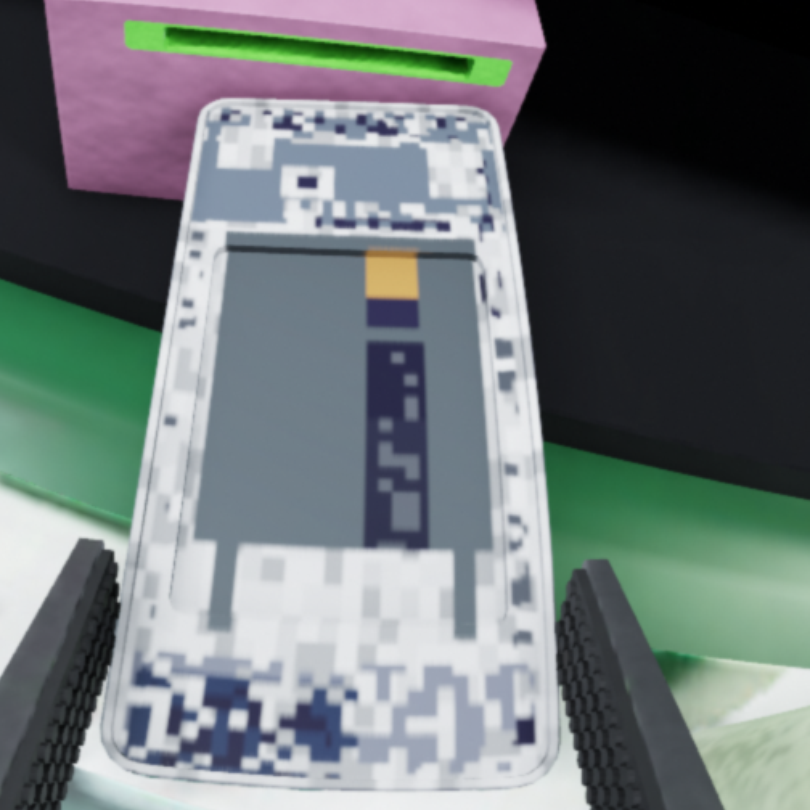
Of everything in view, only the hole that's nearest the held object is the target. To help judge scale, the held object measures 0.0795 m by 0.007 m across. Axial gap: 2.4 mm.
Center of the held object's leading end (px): [349, 109]
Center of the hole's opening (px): [320, 53]
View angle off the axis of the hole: 44°
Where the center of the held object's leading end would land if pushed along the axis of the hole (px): [348, 103]

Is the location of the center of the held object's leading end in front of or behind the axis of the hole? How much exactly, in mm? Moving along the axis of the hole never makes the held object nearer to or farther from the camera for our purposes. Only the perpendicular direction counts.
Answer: Behind, 18.7 mm

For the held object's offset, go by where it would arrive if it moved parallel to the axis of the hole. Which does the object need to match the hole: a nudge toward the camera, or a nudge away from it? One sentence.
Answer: It needs a nudge toward the camera.

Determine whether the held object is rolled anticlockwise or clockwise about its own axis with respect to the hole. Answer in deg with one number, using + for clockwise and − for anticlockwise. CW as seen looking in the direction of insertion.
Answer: -6

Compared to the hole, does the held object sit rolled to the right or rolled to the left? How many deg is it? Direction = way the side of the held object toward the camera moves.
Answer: Left, 6°

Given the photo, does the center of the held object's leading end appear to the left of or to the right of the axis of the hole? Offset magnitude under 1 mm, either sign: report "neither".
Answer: Right

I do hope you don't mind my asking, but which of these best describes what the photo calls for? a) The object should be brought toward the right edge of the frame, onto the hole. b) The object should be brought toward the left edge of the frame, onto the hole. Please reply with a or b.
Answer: b
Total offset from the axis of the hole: 20.2 mm
